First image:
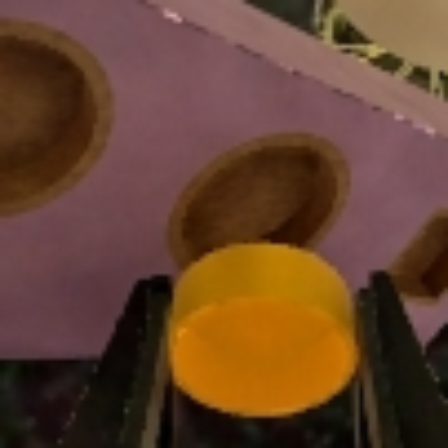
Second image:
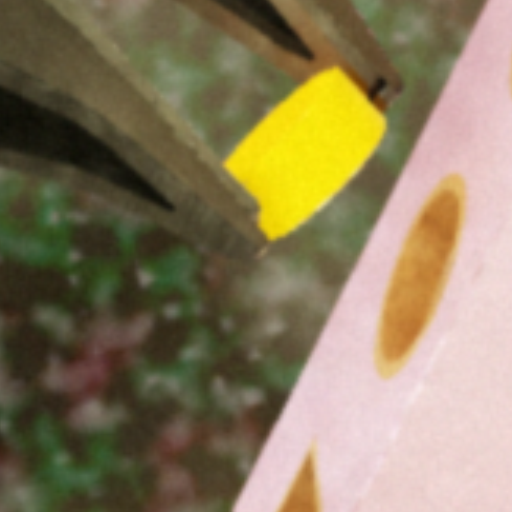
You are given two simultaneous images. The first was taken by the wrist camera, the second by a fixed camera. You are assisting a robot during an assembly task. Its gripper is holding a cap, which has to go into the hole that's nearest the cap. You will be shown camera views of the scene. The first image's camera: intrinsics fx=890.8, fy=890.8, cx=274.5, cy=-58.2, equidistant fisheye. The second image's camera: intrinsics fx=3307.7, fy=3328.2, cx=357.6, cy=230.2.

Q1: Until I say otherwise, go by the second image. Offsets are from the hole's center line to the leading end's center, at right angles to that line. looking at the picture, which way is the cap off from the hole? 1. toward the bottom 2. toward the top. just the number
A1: 2

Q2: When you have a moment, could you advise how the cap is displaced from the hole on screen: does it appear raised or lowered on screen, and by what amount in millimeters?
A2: Raised, 8.9 mm

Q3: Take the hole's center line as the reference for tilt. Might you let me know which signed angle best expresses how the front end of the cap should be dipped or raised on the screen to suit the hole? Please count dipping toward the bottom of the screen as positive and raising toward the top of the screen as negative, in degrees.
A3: -25°

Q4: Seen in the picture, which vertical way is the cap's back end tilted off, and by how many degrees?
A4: Up, 25°
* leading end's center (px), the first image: x=261, y=302
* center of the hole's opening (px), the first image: x=261, y=212
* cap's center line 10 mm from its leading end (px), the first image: x=260, y=348
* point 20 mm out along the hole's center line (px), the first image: x=311, y=288
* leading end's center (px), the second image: x=326, y=183
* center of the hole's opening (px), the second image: x=419, y=275
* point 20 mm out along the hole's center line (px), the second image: x=309, y=234
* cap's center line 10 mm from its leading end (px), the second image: x=284, y=139
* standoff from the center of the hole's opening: 20.1 mm
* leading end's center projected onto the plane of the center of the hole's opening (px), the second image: x=436, y=224
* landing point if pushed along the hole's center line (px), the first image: x=215, y=223

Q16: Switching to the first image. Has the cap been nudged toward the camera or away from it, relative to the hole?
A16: Toward it

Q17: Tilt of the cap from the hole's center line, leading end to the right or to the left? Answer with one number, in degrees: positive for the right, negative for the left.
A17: 22

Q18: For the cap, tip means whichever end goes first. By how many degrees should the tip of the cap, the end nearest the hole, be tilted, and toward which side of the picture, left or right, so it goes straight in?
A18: 22° to the left

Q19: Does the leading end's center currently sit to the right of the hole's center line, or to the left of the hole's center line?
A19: left

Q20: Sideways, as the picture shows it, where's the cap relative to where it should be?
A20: Too far left
